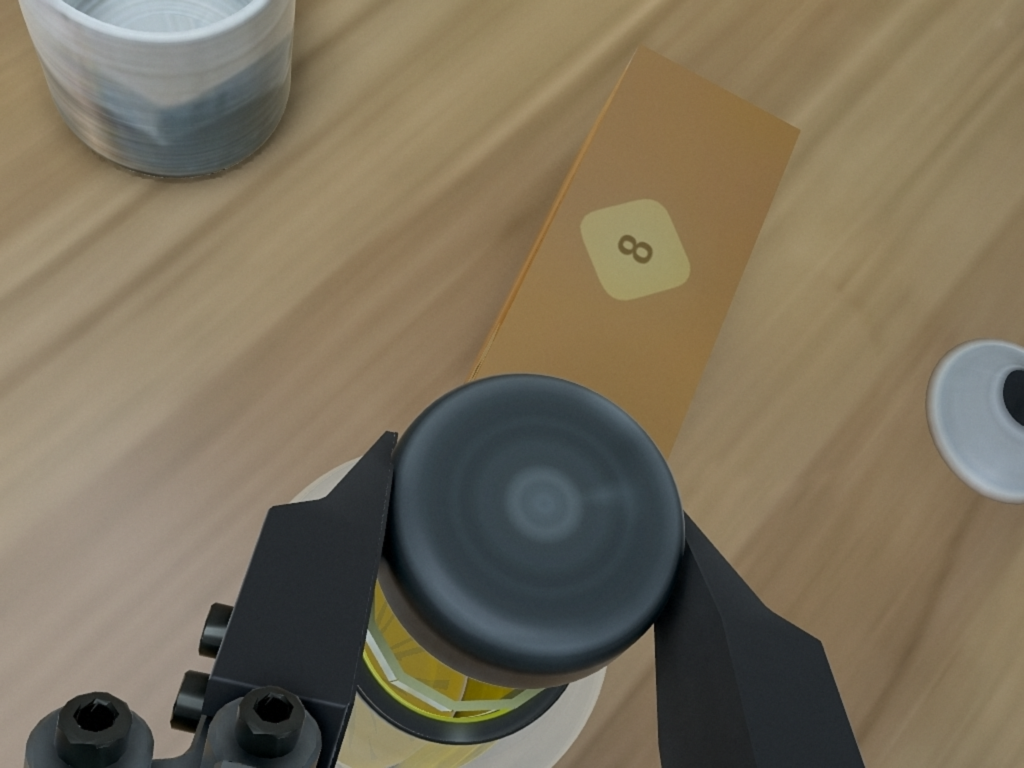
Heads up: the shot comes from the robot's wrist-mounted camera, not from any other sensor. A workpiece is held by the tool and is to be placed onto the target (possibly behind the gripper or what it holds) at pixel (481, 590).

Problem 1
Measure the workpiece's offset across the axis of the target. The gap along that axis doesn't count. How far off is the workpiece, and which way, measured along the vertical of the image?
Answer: 5.4 mm toward the top
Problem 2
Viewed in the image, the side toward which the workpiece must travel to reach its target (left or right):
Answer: Left
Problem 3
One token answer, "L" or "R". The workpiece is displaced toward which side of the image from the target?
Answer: R
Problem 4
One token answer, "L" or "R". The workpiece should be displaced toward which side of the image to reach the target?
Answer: L
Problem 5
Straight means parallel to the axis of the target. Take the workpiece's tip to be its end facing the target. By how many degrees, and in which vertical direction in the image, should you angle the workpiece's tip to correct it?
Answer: 10° up
